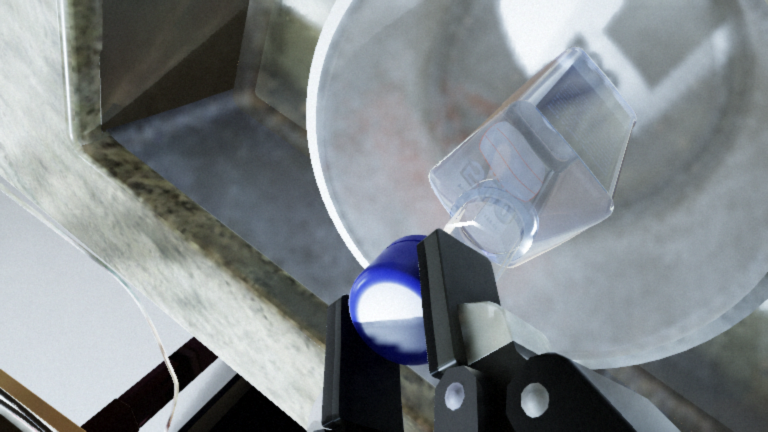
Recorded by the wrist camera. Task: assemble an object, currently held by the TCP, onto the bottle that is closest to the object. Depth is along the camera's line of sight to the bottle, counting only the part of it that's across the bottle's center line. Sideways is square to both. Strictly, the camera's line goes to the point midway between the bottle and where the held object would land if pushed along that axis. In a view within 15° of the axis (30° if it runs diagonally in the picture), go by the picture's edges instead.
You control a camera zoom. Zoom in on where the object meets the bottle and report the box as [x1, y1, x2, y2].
[310, 160, 550, 400]
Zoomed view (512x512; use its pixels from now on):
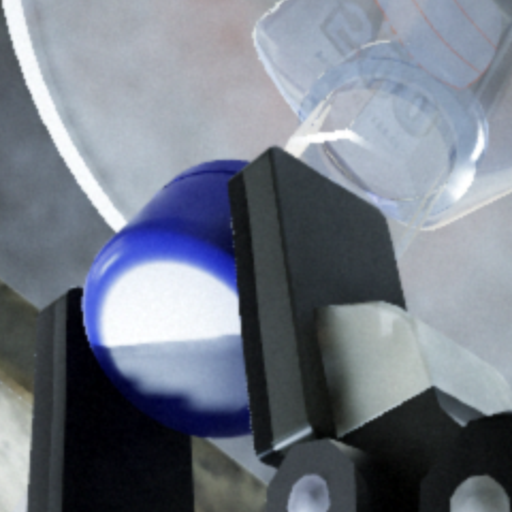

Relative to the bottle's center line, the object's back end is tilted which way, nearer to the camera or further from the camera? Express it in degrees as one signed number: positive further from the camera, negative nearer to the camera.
-9

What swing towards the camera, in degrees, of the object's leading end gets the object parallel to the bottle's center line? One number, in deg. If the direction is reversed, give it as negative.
+9

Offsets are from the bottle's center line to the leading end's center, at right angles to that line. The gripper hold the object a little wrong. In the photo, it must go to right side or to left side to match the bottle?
Right side

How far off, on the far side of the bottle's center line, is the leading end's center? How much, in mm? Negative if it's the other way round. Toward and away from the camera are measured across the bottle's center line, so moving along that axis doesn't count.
0

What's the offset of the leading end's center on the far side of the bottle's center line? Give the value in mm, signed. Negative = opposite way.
0

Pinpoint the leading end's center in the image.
(245, 263)

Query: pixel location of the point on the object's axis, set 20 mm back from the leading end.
(188, 334)

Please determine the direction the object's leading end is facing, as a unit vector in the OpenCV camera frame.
[0.43, -0.33, 0.84]

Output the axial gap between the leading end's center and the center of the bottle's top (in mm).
25 mm

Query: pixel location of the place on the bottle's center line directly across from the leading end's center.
(282, 292)

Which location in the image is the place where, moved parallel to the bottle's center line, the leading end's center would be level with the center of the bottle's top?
(310, 175)
